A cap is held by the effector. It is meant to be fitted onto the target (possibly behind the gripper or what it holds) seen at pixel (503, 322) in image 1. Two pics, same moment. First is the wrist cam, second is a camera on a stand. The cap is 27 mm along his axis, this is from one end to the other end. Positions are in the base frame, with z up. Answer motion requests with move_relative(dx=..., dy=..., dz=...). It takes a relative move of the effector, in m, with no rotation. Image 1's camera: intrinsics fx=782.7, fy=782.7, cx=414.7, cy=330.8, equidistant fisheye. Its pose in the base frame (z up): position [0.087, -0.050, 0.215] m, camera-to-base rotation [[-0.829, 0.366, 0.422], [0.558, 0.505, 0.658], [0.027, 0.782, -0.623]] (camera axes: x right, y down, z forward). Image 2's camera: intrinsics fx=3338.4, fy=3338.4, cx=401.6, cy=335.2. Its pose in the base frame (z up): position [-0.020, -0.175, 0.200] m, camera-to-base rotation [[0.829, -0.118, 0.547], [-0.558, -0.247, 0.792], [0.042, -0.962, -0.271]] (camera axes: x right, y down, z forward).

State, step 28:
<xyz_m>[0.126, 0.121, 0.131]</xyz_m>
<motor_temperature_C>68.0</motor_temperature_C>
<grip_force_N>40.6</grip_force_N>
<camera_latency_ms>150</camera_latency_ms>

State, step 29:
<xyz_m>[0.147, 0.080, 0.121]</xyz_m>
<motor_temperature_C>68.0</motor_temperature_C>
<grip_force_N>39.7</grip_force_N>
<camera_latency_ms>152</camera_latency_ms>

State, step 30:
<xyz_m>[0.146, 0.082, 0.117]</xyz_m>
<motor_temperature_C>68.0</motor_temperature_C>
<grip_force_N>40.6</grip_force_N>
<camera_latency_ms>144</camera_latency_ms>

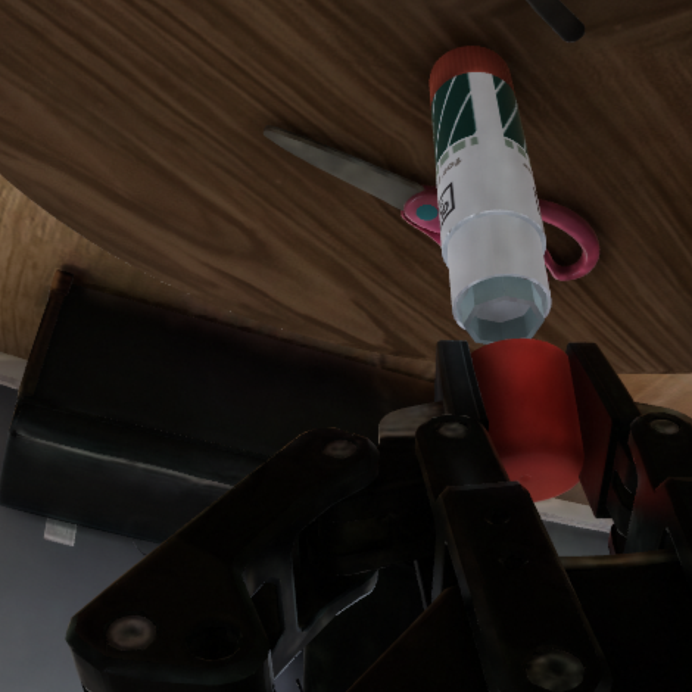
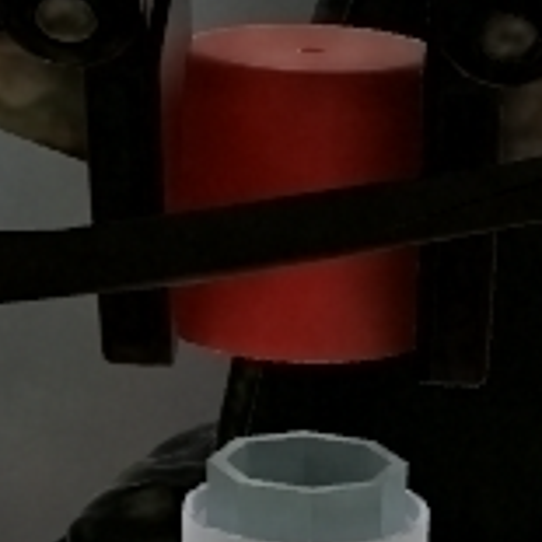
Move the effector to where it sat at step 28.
move_relative(dx=-0.020, dy=0.039, dz=0.014)
